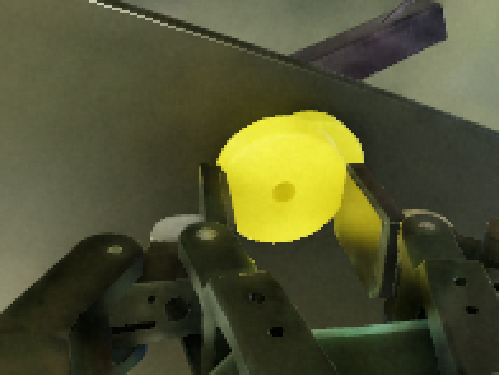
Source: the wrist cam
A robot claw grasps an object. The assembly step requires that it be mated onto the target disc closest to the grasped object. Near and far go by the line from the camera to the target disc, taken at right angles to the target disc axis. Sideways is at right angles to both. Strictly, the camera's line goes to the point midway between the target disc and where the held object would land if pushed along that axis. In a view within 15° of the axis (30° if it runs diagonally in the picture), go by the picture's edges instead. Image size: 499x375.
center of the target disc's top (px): [313, 177]
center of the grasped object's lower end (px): [277, 171]
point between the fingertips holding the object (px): [278, 193]
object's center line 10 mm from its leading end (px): [283, 190]
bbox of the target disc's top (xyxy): [258, 122, 365, 227]
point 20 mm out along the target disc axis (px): [340, 209]
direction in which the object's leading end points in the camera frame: [-0.01, -0.41, 0.91]
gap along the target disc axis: 6.9 mm
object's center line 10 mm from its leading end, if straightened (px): [289, 187]
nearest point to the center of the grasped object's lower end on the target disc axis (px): [322, 187]
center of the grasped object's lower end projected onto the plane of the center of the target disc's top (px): [269, 160]
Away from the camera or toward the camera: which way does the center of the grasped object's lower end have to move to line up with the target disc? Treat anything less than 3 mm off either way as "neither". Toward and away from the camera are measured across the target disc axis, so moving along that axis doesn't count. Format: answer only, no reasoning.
away
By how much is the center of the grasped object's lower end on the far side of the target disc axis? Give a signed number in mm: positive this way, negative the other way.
-15.1
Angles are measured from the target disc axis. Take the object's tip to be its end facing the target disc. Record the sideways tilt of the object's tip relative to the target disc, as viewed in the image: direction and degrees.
Right, 11°
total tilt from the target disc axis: 11°
